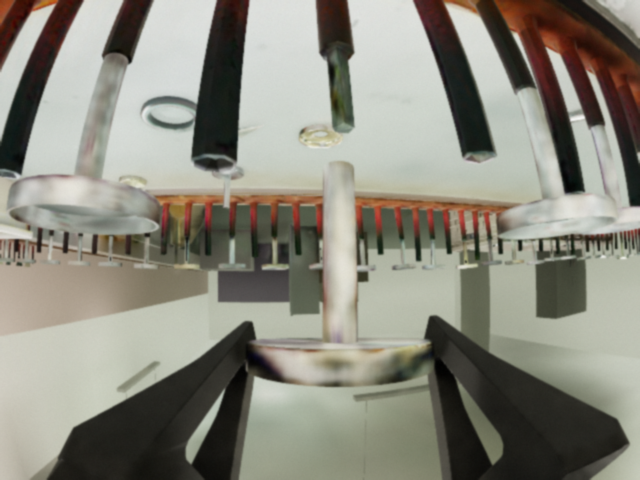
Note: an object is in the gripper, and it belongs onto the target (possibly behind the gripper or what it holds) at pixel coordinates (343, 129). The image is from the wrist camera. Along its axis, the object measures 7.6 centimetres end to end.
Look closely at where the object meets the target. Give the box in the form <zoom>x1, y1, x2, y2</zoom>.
<zoom>240, 90, 390, 240</zoom>
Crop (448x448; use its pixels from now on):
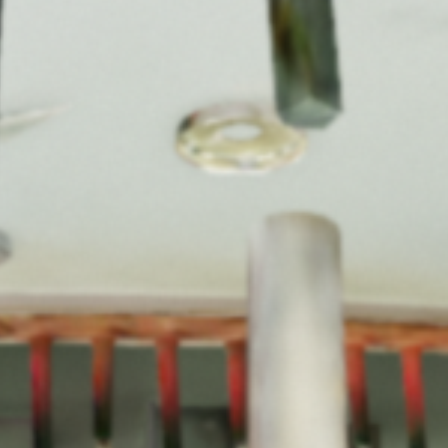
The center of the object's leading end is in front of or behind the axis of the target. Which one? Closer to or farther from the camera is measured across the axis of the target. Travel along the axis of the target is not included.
behind
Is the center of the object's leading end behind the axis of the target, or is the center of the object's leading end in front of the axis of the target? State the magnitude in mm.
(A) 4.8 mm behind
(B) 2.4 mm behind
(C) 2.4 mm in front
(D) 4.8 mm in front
A
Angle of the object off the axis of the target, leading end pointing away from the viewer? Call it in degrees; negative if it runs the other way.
8
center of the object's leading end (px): (293, 233)
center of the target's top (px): (309, 118)
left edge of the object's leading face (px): (247, 235)
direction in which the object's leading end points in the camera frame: [0.00, -0.97, 0.26]
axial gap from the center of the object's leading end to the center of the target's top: 14.8 mm
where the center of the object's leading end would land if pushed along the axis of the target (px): (290, 134)
